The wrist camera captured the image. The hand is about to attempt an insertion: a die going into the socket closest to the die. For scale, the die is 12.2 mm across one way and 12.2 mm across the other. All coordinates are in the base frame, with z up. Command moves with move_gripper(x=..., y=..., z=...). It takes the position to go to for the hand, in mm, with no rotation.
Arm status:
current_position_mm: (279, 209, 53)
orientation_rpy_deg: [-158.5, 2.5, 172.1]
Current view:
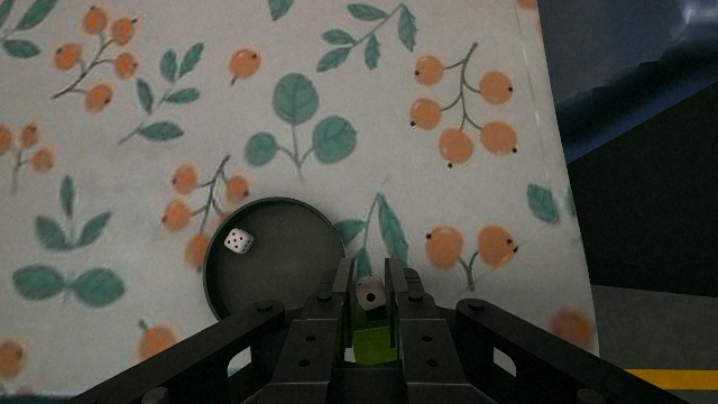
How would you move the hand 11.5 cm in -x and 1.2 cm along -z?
move_gripper(x=164, y=209, z=41)
